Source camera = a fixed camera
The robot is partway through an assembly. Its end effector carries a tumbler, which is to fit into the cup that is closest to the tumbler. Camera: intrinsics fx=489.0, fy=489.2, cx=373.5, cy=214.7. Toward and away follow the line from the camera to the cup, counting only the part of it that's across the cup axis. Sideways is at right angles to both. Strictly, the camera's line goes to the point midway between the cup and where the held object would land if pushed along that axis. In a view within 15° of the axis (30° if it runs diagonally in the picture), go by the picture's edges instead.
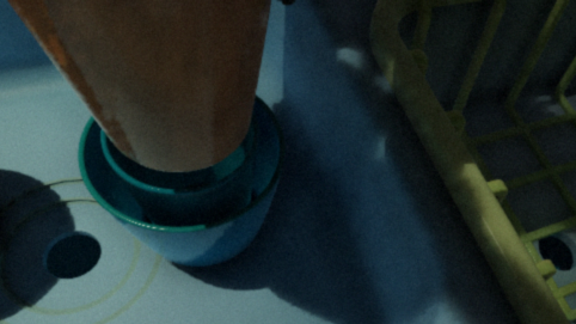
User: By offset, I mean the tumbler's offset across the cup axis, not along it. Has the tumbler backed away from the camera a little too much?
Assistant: No
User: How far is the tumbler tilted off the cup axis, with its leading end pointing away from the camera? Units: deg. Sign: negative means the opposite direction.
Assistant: 4.0
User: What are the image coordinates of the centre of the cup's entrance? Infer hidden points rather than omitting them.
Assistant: x=182, y=129
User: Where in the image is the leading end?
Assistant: x=180, y=114
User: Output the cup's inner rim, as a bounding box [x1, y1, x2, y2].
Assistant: [106, 77, 253, 188]
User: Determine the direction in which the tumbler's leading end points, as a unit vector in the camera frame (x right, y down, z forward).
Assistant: [-0.21, 0.42, 0.88]
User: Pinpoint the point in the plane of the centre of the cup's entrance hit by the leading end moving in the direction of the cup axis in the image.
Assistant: x=194, y=173
